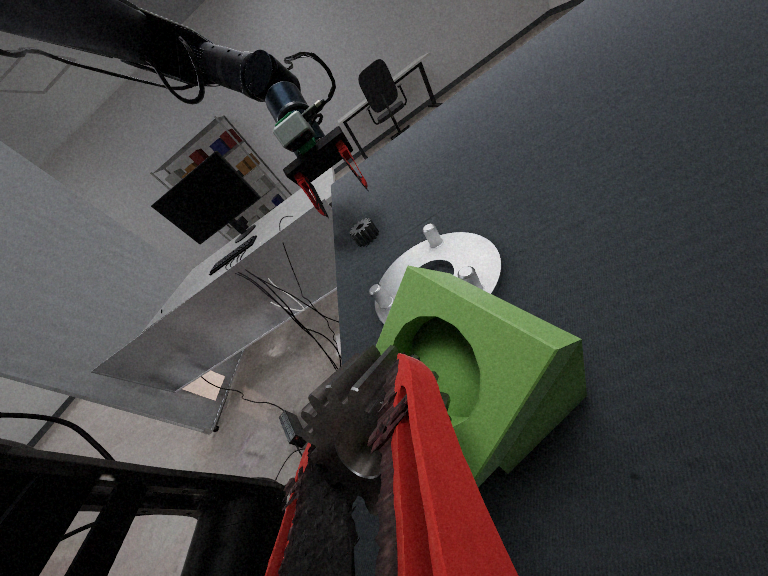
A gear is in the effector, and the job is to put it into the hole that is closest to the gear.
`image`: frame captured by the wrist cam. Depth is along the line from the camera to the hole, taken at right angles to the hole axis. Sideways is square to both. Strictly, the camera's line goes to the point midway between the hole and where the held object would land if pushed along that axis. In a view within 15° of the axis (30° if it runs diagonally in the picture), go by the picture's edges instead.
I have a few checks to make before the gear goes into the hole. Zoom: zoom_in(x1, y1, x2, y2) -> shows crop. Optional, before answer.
zoom_in(220, 220, 500, 500)
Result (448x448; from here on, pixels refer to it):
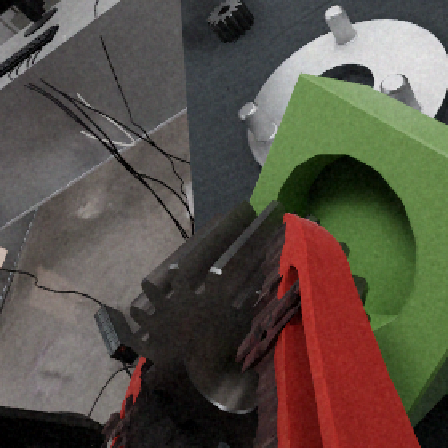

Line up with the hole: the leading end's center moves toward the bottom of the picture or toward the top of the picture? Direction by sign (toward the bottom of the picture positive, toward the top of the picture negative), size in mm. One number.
-6.2

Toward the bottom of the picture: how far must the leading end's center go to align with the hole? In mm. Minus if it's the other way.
-6.2

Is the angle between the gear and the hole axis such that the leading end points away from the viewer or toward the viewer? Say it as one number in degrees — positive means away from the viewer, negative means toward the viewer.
11

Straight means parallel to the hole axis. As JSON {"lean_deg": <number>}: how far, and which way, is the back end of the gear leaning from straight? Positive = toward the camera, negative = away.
{"lean_deg": 11}

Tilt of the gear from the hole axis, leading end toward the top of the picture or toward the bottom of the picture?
Up

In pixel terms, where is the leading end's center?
(277, 283)

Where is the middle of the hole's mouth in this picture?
(333, 239)

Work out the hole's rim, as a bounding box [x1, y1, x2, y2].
[272, 153, 415, 332]

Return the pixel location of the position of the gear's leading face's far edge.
(216, 306)

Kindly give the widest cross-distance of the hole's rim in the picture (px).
185

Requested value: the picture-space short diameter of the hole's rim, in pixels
136

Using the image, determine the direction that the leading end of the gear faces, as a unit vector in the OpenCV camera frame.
[0.43, -0.24, 0.87]

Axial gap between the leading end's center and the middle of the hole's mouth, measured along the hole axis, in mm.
23.9 mm

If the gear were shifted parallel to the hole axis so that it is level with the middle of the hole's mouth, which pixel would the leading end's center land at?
(339, 262)

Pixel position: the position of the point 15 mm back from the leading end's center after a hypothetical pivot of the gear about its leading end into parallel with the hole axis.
(226, 300)
